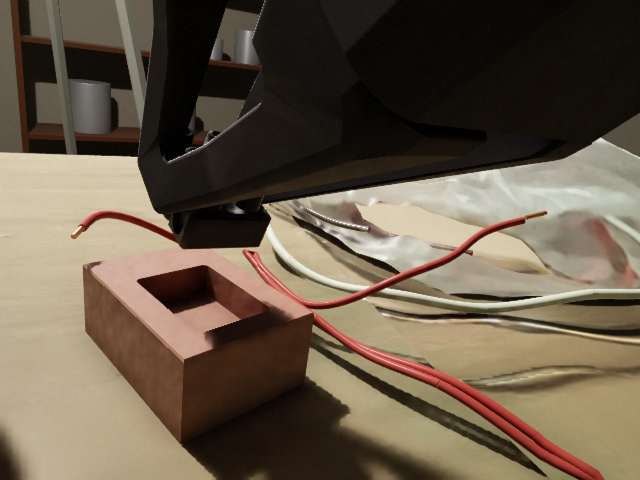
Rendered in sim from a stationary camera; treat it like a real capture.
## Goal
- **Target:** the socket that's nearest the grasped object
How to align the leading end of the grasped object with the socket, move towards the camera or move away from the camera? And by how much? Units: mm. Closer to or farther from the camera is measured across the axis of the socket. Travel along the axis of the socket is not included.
away, 2.6 mm
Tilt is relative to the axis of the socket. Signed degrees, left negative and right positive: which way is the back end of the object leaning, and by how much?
+13.1°
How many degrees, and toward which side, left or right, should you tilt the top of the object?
13.1 degrees, left
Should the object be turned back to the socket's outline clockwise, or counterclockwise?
counterclockwise
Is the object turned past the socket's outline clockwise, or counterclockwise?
clockwise
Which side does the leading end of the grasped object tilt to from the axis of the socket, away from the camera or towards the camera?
away
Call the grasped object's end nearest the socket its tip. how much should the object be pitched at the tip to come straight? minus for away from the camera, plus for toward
+14.2°
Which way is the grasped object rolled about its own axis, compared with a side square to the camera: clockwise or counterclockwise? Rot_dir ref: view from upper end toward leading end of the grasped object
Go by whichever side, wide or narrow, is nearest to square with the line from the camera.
counterclockwise
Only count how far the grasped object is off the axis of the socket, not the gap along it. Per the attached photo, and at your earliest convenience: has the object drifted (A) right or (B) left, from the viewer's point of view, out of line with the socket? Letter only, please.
B
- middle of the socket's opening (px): [202, 294]
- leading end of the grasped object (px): [198, 211]
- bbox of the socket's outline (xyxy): [134, 264, 272, 334]
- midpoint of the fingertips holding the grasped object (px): [194, 185]
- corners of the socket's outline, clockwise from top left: [134, 279], [205, 264], [272, 309], [197, 334]
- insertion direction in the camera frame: [-0.13, 0.93, 0.34]
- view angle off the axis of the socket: 62.2°
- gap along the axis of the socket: 24.7 mm
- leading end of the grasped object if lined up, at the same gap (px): [206, 209]
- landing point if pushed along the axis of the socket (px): [194, 298]
